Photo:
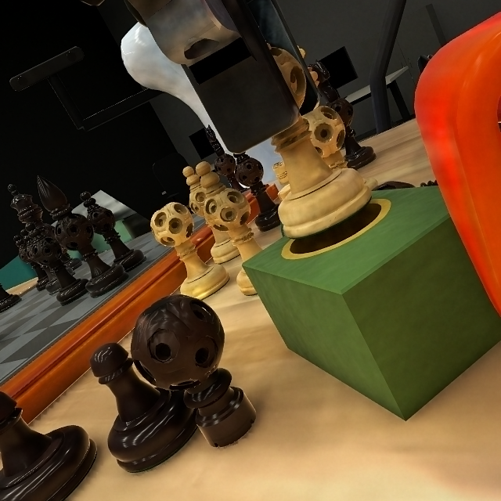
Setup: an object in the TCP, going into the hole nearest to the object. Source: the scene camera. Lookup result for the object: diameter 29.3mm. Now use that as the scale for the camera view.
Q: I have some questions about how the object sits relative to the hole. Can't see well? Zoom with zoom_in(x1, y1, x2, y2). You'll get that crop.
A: zoom_in(260, 60, 490, 290)
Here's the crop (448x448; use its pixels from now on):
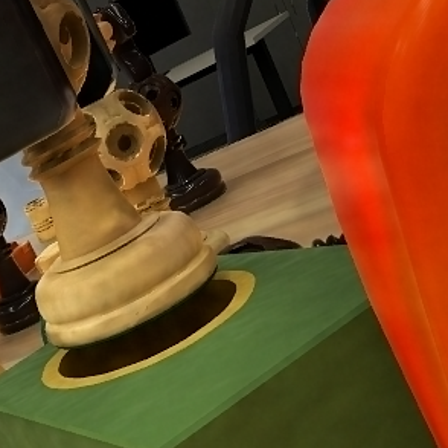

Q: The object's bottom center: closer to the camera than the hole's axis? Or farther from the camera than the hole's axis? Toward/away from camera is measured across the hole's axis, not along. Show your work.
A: Bottom at (134, 304), hole at (144, 327)
Gap along the axis ≈ 3.0 mm
Pushed straight in, it lands at (142, 321)
Its miss has a component of 6.5 px farther from the camera
Scale that way ≈ 1.72 px/mm
Offset = 6.5 / 1.72 = 3.8 mm
Answer: Farther

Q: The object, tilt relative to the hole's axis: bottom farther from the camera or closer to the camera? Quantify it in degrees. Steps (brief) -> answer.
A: If it were straight, the object would be seen about 76° from end-on
It's seen about 76° from end-on
Its top leans 76 - 76 = 0°
Answer: 0°

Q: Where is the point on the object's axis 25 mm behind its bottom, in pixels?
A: (64, 163)

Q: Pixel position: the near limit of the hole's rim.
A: (157, 354)

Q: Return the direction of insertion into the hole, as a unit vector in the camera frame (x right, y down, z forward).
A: [0.47, 0.85, 0.24]

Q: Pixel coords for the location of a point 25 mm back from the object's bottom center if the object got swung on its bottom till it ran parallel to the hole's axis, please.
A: (64, 162)

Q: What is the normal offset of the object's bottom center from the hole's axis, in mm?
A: 3.8 mm
